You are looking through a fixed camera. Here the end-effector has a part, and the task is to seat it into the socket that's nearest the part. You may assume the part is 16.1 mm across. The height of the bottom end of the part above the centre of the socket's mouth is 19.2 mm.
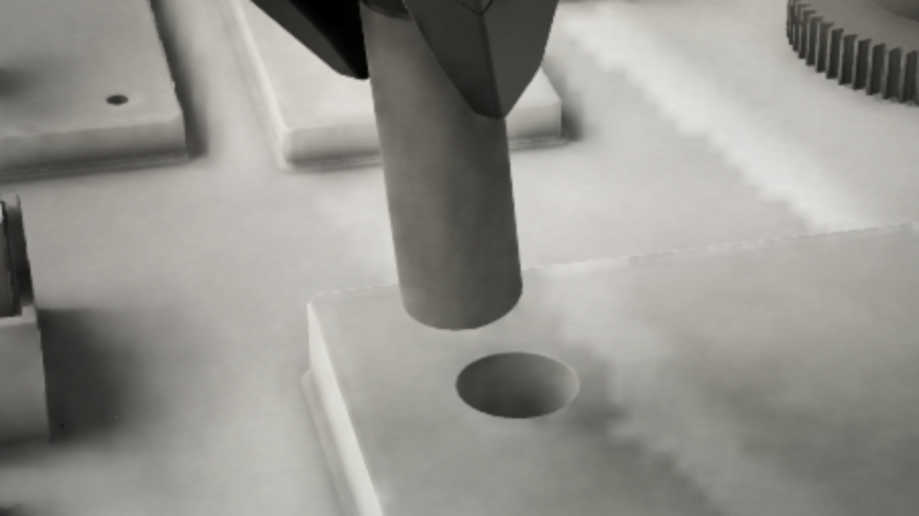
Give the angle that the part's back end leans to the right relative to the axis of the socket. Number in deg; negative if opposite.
-5
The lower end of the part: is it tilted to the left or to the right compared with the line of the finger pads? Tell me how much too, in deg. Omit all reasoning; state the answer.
Right, 1°
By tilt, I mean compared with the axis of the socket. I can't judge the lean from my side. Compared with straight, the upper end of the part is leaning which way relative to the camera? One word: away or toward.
toward
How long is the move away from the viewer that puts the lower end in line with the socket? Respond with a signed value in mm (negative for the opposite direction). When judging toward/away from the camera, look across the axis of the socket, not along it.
7.7
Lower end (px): [462, 293]
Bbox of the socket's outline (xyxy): [456, 351, 577, 417]
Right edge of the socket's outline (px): [578, 383]
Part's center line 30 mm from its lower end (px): [439, 109]
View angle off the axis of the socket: 57°
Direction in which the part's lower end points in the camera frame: [0.06, 0.79, 0.62]
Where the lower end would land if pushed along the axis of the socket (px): [462, 414]
